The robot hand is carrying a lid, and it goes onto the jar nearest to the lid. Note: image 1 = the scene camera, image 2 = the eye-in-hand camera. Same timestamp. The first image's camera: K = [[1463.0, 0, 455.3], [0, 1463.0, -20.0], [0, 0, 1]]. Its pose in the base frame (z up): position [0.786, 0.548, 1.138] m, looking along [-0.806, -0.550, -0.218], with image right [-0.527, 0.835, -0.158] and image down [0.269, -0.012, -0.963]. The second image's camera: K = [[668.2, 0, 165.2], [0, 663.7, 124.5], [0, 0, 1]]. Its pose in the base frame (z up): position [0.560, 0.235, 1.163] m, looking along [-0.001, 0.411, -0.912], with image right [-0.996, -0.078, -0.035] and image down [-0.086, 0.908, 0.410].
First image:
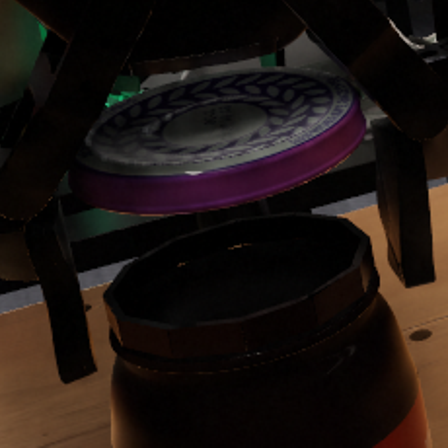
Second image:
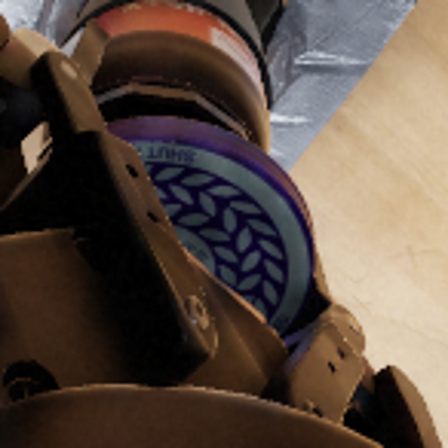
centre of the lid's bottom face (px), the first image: (219, 150)
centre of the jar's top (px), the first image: (238, 265)
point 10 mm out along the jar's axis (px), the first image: (229, 224)
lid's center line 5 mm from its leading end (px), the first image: (215, 129)
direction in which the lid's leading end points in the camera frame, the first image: [0.13, 0.95, 0.27]
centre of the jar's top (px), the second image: (148, 199)
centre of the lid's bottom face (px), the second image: (162, 248)
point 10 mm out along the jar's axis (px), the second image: (145, 219)
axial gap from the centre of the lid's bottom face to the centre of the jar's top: 25.7 mm
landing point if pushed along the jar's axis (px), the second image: (166, 191)
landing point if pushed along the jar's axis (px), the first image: (241, 255)
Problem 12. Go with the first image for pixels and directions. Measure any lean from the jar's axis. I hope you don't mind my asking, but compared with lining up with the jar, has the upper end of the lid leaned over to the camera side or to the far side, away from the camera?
Camera side
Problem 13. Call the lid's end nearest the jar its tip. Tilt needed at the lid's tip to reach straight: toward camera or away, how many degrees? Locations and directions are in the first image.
Toward, 3°
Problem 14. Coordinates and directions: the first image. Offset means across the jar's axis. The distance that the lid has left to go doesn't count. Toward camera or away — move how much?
5.3 mm toward the camera.
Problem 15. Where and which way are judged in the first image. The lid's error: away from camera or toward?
Away from the camera.
